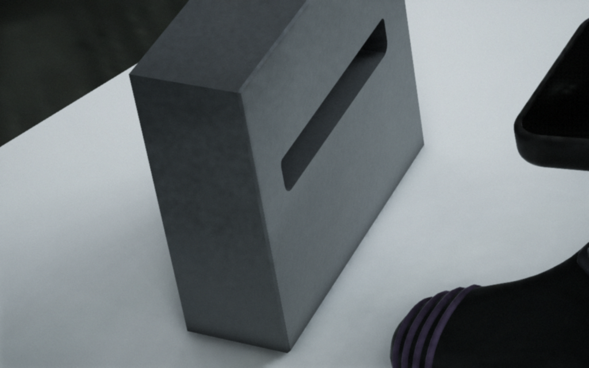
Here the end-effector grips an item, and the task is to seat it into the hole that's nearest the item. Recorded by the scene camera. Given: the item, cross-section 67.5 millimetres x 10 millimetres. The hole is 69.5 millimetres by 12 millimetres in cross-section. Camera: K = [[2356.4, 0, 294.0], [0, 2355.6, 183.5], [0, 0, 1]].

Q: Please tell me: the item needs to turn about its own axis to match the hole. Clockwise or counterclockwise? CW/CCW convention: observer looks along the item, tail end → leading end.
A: Counterclockwise
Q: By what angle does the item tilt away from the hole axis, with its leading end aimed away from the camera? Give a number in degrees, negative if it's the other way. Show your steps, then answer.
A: Leading end at (549, 83)
10 mm back along its center line: (584, 86)
If it were straight, that would be at (584, 89)
The difference has a component of 0.6 px closer to the camera
At about 1.16 px/mm, that's 0.6 / 1.16 = 0.5 mm
Its tail end leans asin(0.5 / 10) = 3° that way, so its leading end points farther from the camera
So: +3
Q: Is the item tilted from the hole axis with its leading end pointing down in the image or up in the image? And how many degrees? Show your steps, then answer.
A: Leading end at (549, 83)
10 mm back along its center line: (584, 86)
If it were straight, that would be at (584, 89)
The difference has a component of 3.1 px up in the image
At about 3.75 px/mm, that's 3.1 / 3.75 = 0.8 mm
Its tail end leans asin(0.8 / 10) = 5° that way, so its leading end points down in the image
So: Down, 5 deg
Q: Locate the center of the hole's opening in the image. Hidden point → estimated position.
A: (336, 103)
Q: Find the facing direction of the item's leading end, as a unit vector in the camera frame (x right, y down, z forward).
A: [-0.88, -0.08, 0.46]
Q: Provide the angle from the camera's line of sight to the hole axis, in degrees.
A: 66 deg
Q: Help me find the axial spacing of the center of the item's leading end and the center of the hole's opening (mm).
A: 60.9 mm
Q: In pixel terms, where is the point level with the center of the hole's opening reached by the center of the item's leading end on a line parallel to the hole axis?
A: (345, 51)
